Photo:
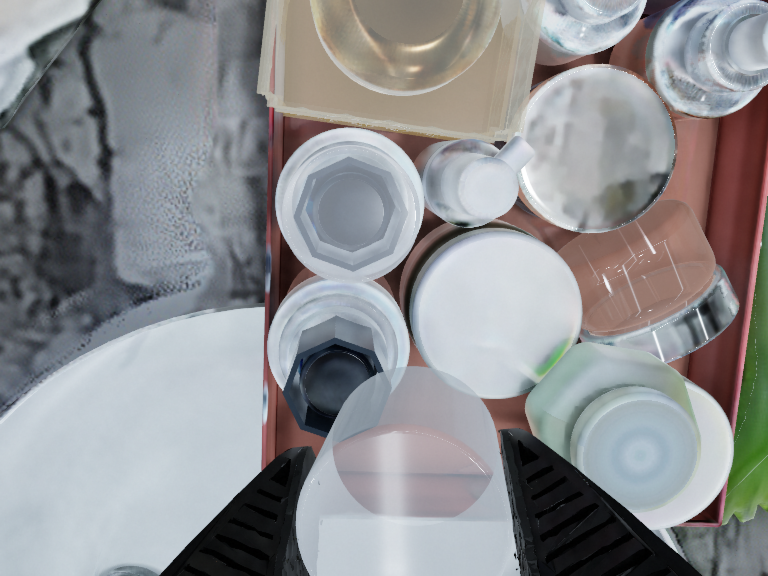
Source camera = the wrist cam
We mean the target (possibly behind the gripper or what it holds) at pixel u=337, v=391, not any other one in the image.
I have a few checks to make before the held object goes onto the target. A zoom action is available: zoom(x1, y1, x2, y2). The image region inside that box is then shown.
zoom(240, 226, 590, 576)
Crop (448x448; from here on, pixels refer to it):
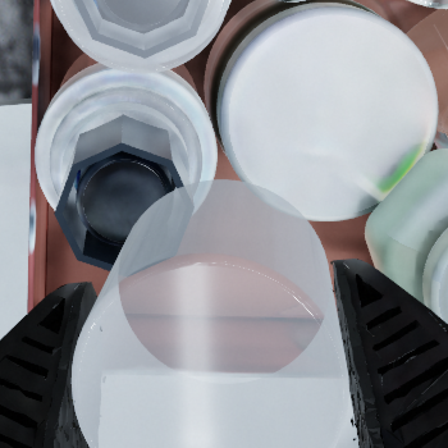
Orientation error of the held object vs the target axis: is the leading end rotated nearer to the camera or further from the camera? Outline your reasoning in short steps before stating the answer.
If it were straight, the held object would be seen about 23° from end-on
It's seen about 20° from end-on
Its tail end leans 23 - 20 = 3° nearer to the camera, so its leading end points further from the camera
Final answer: Further
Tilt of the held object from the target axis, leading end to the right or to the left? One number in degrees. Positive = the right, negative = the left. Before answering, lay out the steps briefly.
Leading end at [223, 283]
30 mm back along its center line: [210, 371]
If it were straight, that would be at [246, 382]
The difference has a component of 34.5 px to the left
At about 8.56 px/mm, that's 34.5 / 8.56 = 4.0 mm
Its tail end leans asin(4.0 / 30) = 8° that way, so its leading end points to the right
Final answer: 8
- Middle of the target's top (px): [124, 211]
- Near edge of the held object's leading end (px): [214, 179]
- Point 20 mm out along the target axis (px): [123, 249]
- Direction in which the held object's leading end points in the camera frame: [0.09, -0.13, 0.99]
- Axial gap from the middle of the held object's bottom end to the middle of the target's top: 37.4 mm
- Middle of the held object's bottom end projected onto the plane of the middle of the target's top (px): [204, 205]
